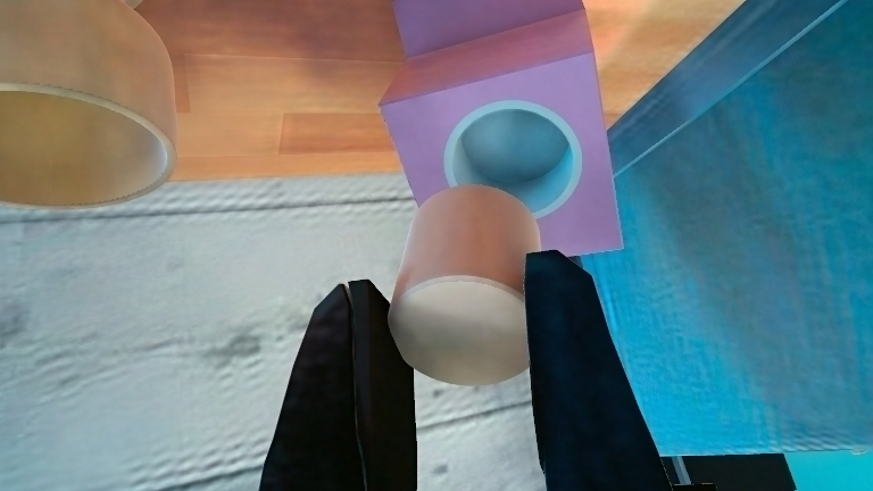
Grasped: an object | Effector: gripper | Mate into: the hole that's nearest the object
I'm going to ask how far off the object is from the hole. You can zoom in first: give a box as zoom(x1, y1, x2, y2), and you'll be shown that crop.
zoom(260, 0, 680, 420)
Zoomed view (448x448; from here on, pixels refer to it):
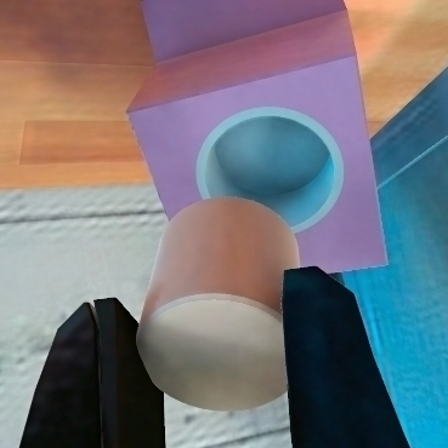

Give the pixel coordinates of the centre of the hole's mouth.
(268, 176)

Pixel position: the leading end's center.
(228, 256)

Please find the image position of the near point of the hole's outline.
(278, 116)

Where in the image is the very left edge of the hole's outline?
(204, 168)

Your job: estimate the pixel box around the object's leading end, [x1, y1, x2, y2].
[159, 196, 298, 307]

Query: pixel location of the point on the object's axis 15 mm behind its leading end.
(223, 304)

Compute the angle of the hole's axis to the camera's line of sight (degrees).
28.7 deg

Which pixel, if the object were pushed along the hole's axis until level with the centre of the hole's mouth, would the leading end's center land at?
(238, 197)

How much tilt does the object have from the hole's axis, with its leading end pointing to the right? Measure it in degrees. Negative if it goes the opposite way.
-3.1

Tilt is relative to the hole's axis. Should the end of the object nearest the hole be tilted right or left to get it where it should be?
right

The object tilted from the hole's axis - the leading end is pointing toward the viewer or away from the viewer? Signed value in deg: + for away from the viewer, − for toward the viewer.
-0.2

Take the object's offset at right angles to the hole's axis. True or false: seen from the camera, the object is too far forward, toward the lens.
False

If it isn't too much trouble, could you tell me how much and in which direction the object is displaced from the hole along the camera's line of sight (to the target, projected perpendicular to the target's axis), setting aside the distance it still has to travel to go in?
6.4 mm away from the camera
